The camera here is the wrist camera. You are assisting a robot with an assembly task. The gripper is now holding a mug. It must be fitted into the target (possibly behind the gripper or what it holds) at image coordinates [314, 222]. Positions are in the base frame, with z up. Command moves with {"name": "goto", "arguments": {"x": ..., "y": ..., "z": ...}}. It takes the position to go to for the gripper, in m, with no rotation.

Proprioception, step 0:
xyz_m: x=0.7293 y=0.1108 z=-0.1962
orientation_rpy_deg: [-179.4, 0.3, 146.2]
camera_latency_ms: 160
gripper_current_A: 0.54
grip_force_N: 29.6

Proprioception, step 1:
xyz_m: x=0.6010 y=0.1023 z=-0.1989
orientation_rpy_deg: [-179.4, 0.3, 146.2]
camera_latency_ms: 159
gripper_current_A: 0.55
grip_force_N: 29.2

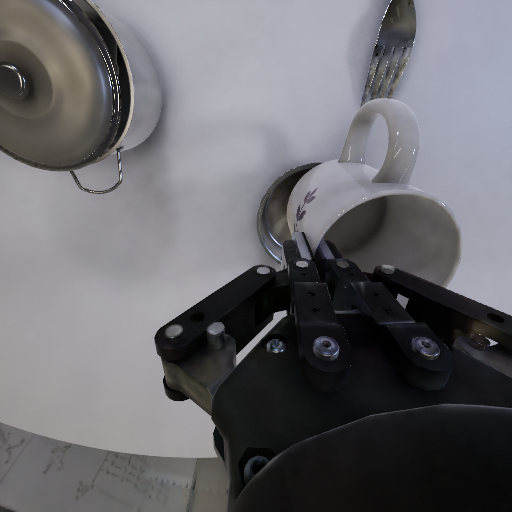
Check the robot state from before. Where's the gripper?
x=0.6010 y=0.1023 z=-0.1989

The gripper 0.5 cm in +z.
{"name": "goto", "arguments": {"x": 0.6010, "y": 0.1023, "z": -0.1939}}

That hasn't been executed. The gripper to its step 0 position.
{"name": "goto", "arguments": {"x": 0.7293, "y": 0.1108, "z": -0.1962}}
